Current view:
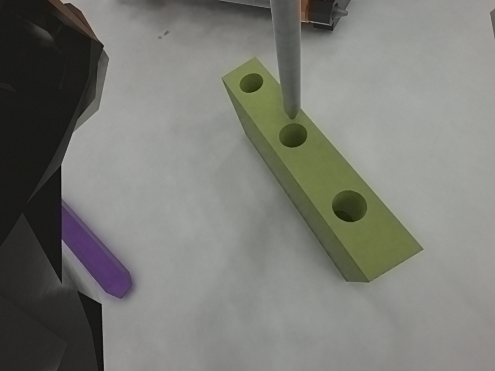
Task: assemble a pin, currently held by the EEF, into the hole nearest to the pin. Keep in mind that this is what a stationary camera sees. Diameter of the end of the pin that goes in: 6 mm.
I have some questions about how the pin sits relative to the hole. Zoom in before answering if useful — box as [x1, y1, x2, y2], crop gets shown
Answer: [240, 60, 380, 200]
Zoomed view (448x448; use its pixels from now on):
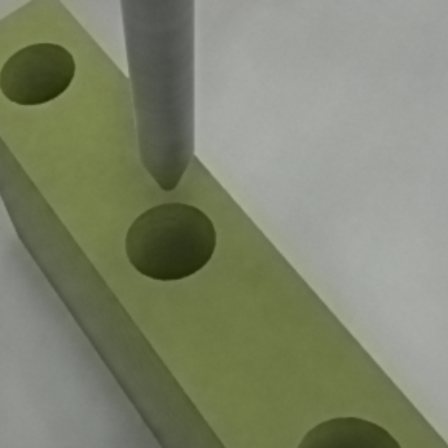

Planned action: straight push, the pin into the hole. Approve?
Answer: No. Tilt the pin's top 5° away from the camera, pivoting on its bottom. Move the pin 6.7 mm towards the camera. Then push it straight in.

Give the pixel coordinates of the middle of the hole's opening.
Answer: [170, 241]

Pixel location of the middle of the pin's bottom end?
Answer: [168, 183]

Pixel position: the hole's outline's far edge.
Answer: [166, 203]

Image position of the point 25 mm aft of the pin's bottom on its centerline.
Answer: [159, 30]

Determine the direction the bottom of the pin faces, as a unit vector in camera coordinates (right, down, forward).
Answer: [0.21, 0.26, 0.94]

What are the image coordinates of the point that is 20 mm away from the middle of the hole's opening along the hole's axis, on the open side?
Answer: [157, 123]

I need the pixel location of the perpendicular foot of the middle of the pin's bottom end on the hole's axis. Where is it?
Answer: [169, 233]

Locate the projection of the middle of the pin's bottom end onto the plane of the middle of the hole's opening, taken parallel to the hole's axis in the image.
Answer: [169, 192]
